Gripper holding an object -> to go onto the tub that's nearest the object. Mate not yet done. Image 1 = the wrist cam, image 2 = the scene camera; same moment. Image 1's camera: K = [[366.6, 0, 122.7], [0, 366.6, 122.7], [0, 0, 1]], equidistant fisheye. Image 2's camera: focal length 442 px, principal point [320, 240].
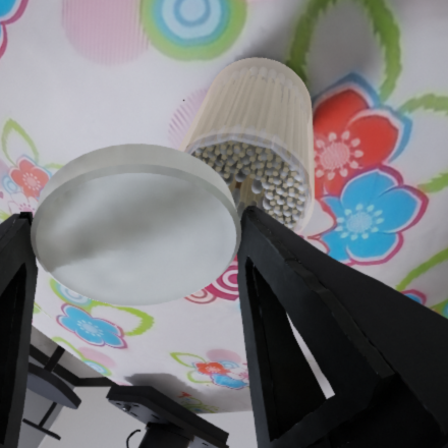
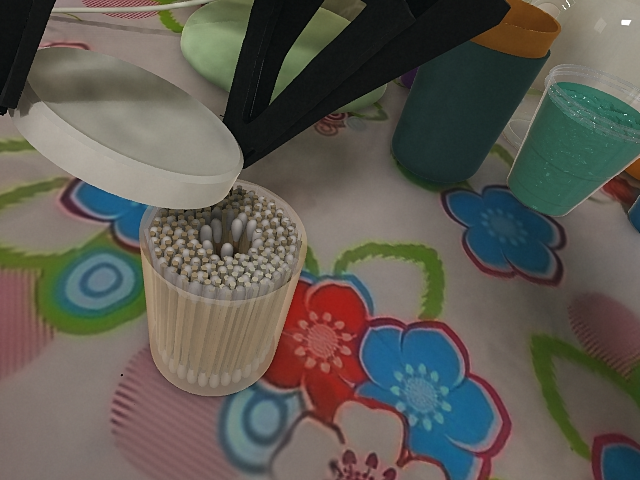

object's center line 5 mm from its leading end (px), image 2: [140, 123]
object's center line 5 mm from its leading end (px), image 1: [136, 240]
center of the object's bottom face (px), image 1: [136, 227]
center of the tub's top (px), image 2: [226, 229]
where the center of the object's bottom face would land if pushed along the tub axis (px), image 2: [141, 224]
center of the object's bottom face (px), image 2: [133, 138]
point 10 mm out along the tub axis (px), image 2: [229, 207]

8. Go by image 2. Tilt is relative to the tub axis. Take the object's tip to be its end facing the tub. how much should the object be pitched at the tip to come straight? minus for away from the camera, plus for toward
-8.3°

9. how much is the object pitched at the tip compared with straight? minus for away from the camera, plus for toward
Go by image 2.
+8.3°
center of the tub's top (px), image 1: [237, 200]

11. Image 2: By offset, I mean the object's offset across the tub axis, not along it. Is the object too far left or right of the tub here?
left
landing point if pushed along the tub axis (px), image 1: [172, 163]
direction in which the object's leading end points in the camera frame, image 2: [-0.54, 0.71, 0.46]
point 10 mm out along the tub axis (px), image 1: [232, 220]
